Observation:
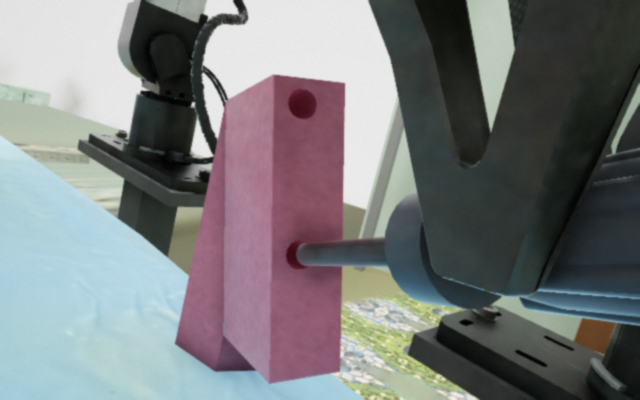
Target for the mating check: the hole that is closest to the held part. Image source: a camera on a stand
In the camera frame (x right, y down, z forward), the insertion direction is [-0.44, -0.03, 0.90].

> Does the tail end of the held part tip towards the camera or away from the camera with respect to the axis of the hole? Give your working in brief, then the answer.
Leading end at (304, 254)
50 mm back along its center line: (410, 250)
If it were straight, that would be at (411, 288)
The difference has a component of 10.2 px towards the camera
At about 4.28 px/mm, that's 10.2 / 4.28 = 2.4 mm
Its tail end leans asin(2.4 / 50) = 3° that way, so its leading end points away from the camera
So: Towards
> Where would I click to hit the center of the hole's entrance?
(300, 254)
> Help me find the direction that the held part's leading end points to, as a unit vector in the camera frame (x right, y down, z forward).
[-0.43, 0.11, 0.89]
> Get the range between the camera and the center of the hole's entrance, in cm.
14.2 cm
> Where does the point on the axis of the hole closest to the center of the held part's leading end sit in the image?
(303, 255)
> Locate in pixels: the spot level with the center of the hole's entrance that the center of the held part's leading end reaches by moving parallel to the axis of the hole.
(301, 253)
